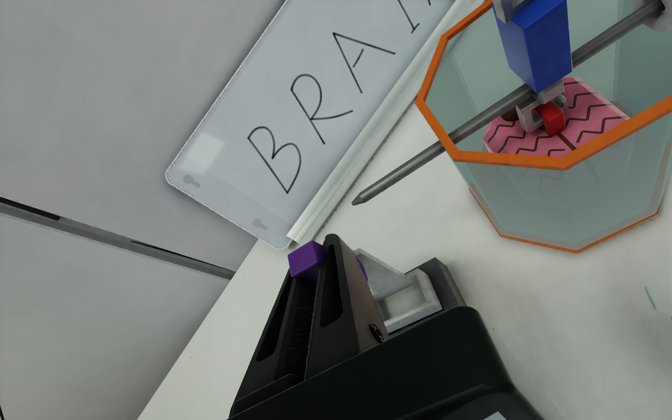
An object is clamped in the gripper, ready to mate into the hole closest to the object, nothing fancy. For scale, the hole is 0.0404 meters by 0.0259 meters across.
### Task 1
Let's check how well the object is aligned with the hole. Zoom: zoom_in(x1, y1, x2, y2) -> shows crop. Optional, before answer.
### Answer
zoom_in(240, 180, 470, 410)
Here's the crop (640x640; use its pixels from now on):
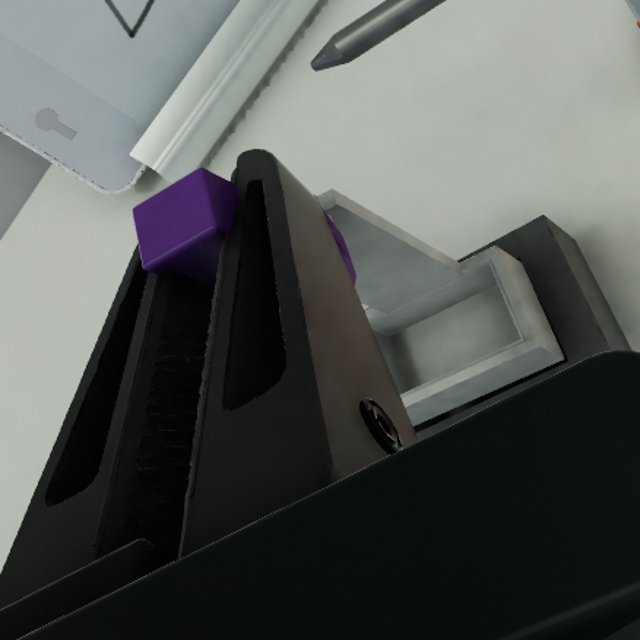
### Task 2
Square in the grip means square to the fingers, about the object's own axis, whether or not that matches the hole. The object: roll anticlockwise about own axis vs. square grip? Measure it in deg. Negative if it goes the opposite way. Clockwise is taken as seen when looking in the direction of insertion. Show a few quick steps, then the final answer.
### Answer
Across its leading end, its midline runs from (448,297) to (486,394)
Square in the fingers, that would run from (446,298) to (488,393)
So it's rolled about 2° clockwise
So: -2
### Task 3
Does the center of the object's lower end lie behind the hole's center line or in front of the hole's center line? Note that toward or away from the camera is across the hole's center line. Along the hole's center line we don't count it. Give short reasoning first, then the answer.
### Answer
Leading end at (466,344), hole at (464,345)
Gap along the axis ≈ 2.8 mm
Pushed straight in, it lands at (472,346)
Its miss has a component of 7.9 px toward the viewer
Scale that way ≈ 4.17 px/mm
Offset = 7.9 / 4.17 = 1.9 mm
So: in front
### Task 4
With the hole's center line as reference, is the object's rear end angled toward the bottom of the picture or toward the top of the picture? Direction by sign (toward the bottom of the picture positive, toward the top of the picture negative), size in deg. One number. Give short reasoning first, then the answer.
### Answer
Leading end at (466,344)
50 mm back along its center line: (360,298)
If it were straight, that would be at (357,296)
The difference has a component of 0.7 px toward the bottom of the picture
At about 5.48 px/mm, that's 0.7 / 5.48 = 0.1 mm
Its rear end leans asin(0.1 / 50) = 0° that way
So: 0
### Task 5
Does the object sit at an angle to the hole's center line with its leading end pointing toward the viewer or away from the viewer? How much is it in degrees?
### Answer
1° away
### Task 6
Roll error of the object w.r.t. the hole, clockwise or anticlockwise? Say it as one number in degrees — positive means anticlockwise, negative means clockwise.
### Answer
-1
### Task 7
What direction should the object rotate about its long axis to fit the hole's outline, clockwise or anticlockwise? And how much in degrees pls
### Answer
1° anticlockwise
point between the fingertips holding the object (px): (226,203)
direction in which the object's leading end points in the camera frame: [0.55, 0.37, 0.75]
